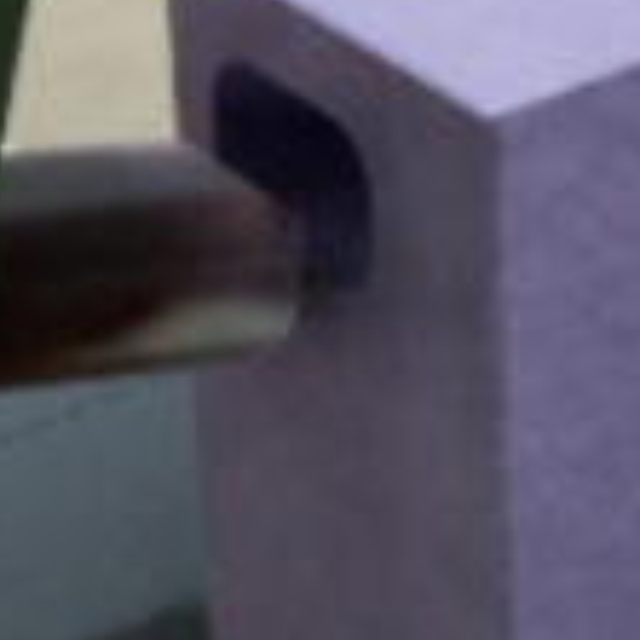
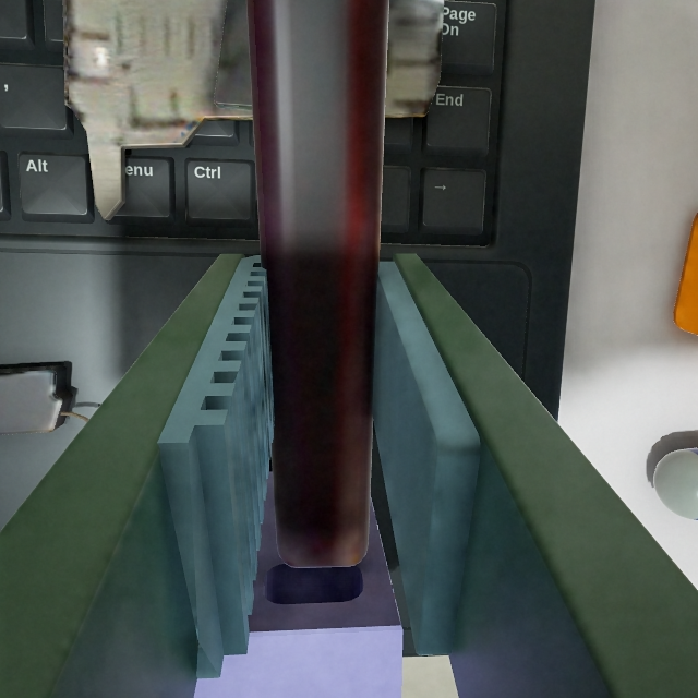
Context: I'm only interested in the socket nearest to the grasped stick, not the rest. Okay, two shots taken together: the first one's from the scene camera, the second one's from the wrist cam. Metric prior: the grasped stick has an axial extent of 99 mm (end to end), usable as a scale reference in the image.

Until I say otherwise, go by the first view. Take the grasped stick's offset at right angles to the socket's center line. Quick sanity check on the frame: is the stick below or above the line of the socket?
Below
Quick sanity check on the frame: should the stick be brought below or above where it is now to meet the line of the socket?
Above
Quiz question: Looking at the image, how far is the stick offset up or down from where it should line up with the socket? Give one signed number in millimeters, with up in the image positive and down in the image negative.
-3.3 mm
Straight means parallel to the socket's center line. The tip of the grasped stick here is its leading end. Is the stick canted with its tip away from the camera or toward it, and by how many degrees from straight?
Tip away from the camera, 8°
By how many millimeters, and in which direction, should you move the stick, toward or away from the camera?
4.3 mm toward the camera
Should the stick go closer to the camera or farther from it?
Closer
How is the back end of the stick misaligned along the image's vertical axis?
Tilted up
